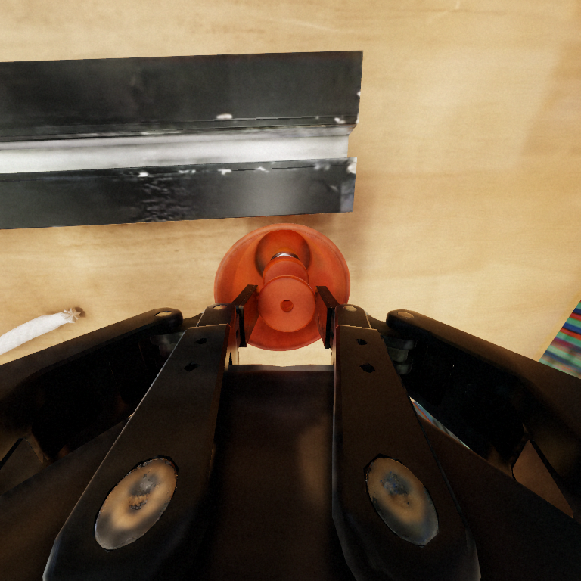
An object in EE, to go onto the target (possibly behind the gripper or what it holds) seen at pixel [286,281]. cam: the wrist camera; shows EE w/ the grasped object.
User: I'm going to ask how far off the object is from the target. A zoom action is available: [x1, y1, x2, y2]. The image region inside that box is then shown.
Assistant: [230, 240, 350, 360]
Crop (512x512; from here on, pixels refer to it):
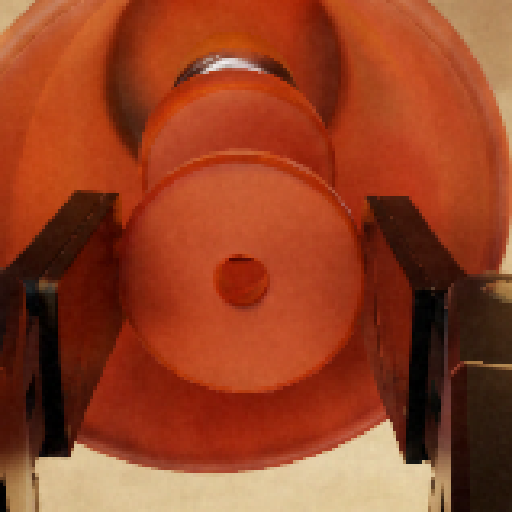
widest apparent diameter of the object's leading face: 235 px
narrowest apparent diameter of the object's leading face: 220 px
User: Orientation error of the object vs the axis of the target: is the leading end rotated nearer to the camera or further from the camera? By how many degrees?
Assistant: 7° further
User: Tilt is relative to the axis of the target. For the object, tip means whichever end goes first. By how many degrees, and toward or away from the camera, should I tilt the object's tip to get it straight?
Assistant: 7 degrees, toward the camera.
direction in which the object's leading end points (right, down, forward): [0.00, -0.28, 0.96]
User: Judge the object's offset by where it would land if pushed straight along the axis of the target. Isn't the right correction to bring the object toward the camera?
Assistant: Yes
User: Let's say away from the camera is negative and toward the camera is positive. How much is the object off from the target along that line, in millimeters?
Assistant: -4.3 mm
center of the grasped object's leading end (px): [244, 263]
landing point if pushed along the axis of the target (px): [240, 200]
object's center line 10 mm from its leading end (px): [243, 286]
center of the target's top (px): [239, 179]
